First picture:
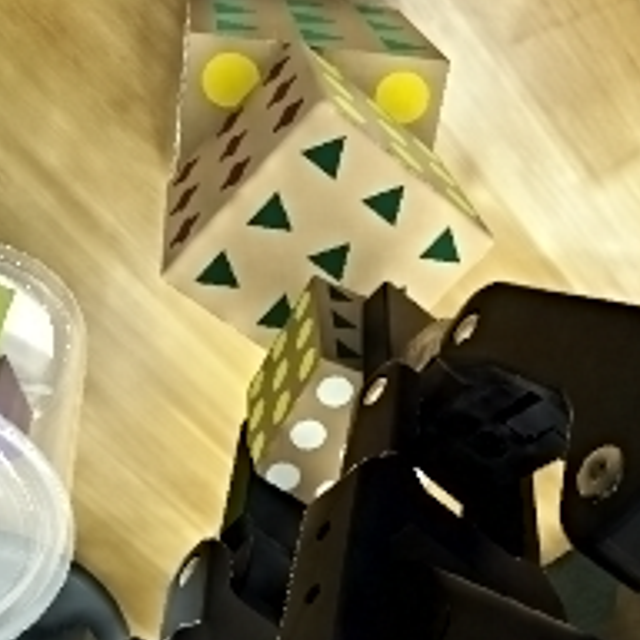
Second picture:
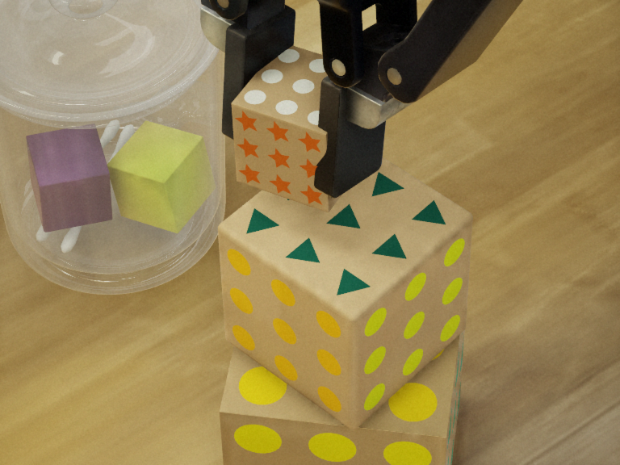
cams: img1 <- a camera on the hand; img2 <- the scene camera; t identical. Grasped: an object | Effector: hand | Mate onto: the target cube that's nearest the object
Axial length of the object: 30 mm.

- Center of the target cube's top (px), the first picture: (332, 260)
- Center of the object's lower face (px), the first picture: (344, 358)
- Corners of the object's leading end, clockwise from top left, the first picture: (313, 273), (442, 328), (373, 437), (246, 388)
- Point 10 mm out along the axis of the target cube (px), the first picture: (339, 282)
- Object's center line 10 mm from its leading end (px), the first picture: (348, 387)
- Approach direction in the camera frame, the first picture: [-0.15, -0.35, 0.92]
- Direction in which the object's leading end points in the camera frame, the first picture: [-0.08, -0.37, 0.93]
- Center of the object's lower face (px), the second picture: (306, 166)
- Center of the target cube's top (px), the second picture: (345, 218)
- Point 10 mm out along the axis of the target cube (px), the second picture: (345, 195)
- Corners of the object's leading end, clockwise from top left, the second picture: (284, 120), (375, 149), (328, 214), (235, 182)
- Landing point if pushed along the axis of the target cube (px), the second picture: (307, 217)
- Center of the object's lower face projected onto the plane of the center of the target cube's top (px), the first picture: (329, 305)
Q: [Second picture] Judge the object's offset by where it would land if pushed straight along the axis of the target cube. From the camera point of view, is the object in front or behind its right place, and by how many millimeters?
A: Behind, 0.6 mm
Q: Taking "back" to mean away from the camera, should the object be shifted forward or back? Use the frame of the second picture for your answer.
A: forward
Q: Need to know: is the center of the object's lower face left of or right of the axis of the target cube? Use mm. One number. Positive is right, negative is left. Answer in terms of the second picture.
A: -11.2
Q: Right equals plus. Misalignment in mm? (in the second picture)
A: -11.2 mm
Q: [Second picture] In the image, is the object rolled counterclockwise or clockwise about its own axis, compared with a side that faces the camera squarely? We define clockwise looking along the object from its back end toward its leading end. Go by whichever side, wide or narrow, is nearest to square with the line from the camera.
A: Clockwise
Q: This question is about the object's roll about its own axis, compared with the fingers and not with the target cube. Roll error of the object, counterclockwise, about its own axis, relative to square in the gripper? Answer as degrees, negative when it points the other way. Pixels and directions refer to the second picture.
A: 14
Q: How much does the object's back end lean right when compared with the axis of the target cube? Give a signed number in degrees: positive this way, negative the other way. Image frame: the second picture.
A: -1
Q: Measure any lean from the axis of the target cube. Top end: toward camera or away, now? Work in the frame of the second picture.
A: away
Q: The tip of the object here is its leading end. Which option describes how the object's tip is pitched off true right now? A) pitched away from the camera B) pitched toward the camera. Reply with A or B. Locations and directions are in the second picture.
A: B
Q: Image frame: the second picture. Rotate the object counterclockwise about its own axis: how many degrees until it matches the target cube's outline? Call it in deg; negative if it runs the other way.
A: -15
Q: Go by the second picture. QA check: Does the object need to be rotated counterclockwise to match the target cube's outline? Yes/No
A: No
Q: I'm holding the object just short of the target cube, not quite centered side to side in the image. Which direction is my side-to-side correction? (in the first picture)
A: Rightward.
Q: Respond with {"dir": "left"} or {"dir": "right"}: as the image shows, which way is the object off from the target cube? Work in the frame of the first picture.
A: {"dir": "left"}
